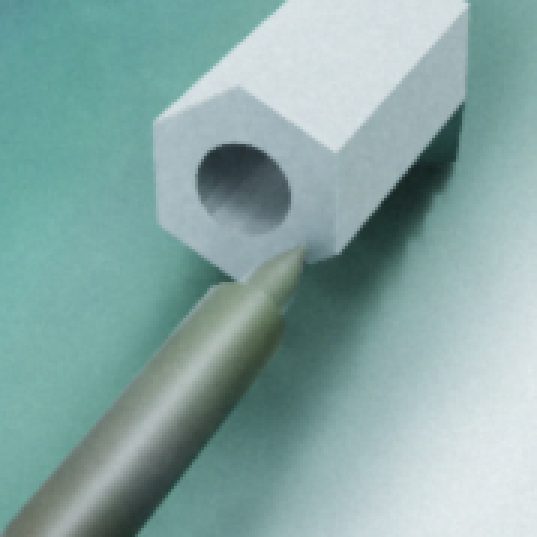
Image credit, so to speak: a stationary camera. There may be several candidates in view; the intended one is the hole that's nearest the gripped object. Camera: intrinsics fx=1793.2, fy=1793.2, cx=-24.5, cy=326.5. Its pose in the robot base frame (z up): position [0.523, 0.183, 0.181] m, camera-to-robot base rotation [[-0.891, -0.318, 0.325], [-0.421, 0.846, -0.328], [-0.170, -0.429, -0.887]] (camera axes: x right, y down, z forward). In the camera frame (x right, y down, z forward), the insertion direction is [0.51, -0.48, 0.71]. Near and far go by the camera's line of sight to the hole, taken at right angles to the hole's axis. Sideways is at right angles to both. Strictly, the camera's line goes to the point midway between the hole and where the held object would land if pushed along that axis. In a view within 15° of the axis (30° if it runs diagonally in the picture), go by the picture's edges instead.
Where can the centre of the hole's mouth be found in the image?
x=242, y=189

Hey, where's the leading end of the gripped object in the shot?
x=300, y=250

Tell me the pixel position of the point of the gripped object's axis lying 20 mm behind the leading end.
x=201, y=372

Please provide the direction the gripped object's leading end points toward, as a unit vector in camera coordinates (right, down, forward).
[0.53, -0.54, 0.65]

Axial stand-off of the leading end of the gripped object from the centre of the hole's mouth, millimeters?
2.6 mm

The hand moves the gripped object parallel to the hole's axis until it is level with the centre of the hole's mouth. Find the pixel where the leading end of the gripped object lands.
x=311, y=237

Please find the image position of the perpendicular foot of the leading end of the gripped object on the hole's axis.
x=231, y=201

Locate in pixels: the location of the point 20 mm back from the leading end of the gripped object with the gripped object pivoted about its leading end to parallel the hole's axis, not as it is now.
x=208, y=358

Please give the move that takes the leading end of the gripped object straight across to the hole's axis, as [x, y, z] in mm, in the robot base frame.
[7.3, -1.7, 1.8]

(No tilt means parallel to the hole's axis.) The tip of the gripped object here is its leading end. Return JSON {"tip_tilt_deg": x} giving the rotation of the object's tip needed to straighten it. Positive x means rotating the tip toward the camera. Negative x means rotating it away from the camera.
{"tip_tilt_deg": -4.9}

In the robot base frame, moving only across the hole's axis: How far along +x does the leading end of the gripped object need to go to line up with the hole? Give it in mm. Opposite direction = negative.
7.3

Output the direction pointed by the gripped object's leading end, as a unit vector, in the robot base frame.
[-0.09, -0.89, -0.44]

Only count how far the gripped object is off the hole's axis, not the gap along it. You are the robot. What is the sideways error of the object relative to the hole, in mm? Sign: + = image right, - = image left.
+7.6 mm

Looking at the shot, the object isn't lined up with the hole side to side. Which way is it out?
Right

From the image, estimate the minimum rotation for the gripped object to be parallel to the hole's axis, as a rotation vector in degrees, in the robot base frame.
[5, -1, 1]
